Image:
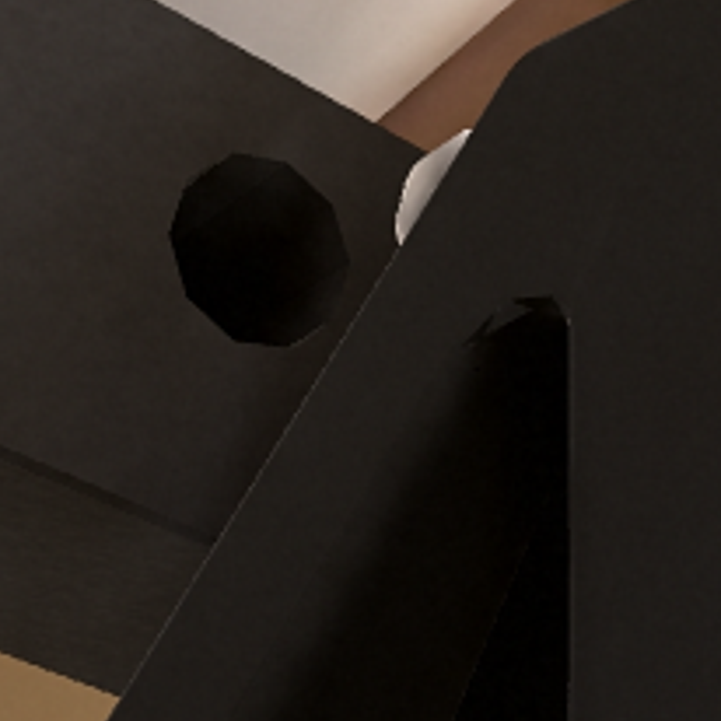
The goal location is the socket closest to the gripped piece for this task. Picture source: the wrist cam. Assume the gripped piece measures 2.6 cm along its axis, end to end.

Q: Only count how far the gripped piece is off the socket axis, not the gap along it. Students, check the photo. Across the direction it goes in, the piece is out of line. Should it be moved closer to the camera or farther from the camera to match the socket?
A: Farther
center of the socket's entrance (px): (262,248)
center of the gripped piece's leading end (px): (429,235)
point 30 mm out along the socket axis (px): (615,10)
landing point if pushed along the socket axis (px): (224,364)
